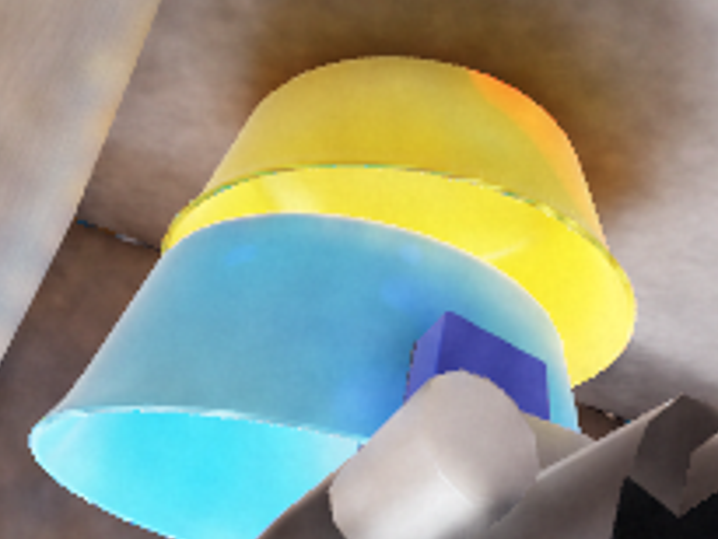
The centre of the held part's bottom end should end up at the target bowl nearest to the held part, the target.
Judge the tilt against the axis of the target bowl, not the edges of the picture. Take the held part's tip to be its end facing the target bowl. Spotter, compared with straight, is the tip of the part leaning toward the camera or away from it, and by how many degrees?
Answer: Toward the camera, 3°
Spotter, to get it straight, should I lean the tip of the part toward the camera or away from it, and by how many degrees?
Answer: Away from the camera, 3°
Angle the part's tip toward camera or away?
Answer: away
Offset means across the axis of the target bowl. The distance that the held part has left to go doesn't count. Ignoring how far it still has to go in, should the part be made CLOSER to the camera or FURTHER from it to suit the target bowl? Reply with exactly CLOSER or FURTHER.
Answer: FURTHER
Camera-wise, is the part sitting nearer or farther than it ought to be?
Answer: nearer
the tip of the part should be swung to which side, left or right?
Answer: left
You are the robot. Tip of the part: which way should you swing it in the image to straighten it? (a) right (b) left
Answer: b
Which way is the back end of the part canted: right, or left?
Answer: It's canted left.
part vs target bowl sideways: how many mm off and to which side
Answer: 8.0 mm, left
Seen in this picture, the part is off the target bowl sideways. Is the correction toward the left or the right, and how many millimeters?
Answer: Toward the right, 8.0 mm
